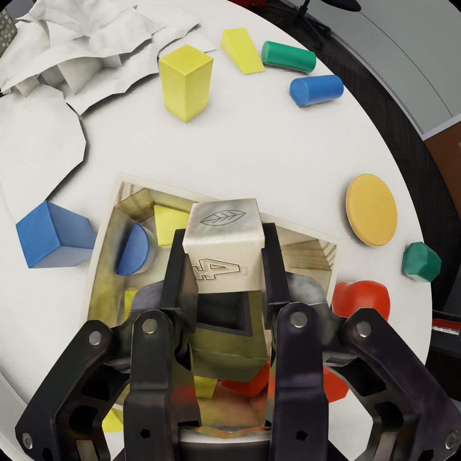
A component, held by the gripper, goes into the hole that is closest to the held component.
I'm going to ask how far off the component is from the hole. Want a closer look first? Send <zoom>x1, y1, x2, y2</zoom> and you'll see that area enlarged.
<zoom>160, 150, 360, 350</zoom>
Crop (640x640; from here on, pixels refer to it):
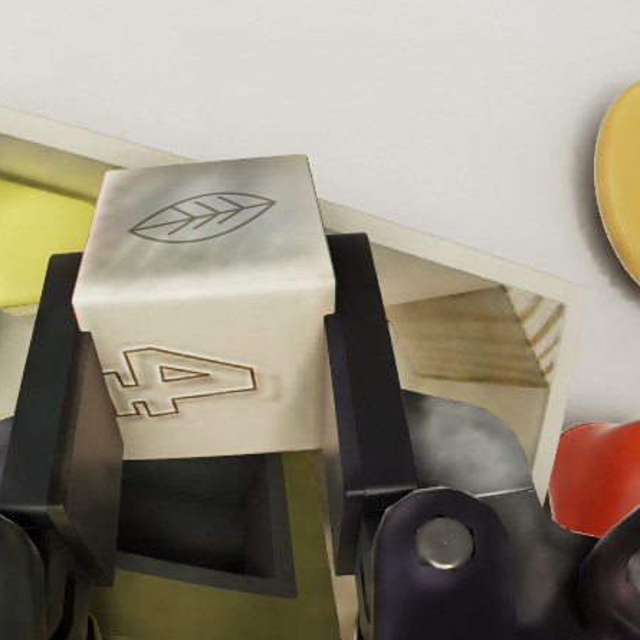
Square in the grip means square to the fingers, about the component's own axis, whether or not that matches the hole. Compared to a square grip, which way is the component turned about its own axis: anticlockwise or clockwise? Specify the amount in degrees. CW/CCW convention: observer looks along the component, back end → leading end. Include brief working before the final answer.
Across its leading end, its midline runs from (127, 387) to (319, 373)
Square in the fingers, that would run from (127, 386) to (320, 374)
So it's rolled about 1° anticlockwise
=> 1 deg anticlockwise
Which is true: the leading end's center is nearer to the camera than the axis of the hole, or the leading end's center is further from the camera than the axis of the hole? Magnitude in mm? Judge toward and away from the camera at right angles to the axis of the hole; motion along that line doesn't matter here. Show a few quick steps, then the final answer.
Leading end at (222, 381), hole at (181, 491)
Gap along the axis ≈ 25.6 mm
Pushed straight in, it lands at (181, 497)
Its miss has a component of 5.7 px nearer to the camera
Scale that way ≈ 3.91 px/mm
Offset = 5.7 / 3.91 = 1.5 mm
=> 1.5 mm nearer
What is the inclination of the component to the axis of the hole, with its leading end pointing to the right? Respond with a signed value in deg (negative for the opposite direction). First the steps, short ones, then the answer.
Leading end at (222, 381)
20 mm back along its center line: (209, 276)
If it were straight, that would be at (262, 266)
The difference has a component of 46.3 px to the left
At about 7.37 px/mm, that's 46.3 / 7.37 = 6.3 mm
Its back end leans asin(6.3 / 20) = 18° that way, so its leading end points to the right
=> 18
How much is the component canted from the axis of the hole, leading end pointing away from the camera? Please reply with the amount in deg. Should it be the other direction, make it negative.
15
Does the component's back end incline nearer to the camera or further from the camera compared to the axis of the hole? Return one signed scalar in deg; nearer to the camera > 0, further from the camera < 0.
15
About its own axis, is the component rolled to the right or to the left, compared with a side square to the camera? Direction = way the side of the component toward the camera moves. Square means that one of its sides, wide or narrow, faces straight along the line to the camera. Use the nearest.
left
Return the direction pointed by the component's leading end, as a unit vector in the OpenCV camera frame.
[0.09, 0.81, 0.58]
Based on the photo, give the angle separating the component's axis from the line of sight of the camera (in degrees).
45
